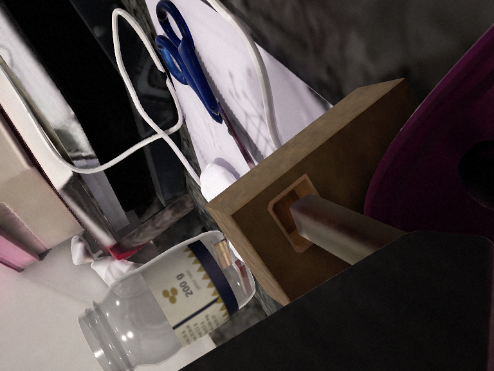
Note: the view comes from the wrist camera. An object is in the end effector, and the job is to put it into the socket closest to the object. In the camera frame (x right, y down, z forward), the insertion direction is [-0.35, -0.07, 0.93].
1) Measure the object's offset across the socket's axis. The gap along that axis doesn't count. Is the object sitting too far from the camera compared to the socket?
No
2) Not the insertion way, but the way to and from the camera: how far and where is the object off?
6.7 mm too close to the camera
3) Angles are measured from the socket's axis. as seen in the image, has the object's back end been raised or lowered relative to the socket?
it's been lowered.
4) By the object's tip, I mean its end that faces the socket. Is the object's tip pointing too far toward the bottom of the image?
No
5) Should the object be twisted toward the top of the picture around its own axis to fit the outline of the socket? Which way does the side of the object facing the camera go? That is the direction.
No
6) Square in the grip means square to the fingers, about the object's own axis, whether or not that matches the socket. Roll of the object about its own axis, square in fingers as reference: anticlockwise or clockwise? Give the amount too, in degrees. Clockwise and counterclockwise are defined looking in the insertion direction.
8° clockwise
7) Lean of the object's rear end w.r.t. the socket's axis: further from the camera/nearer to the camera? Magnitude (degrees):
6° further
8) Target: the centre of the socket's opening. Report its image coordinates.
(302, 214)
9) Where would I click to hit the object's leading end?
(305, 215)
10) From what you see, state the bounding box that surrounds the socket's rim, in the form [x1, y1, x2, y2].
[269, 178, 332, 250]
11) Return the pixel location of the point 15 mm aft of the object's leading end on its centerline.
(353, 239)
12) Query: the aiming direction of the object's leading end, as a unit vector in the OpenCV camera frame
[-0.41, -0.20, 0.89]
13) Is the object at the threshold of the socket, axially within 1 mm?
No
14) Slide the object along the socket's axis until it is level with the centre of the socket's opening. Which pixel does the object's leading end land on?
(275, 207)
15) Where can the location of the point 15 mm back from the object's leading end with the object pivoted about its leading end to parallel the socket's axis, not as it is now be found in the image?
(348, 226)
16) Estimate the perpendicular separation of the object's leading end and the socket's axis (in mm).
6.7
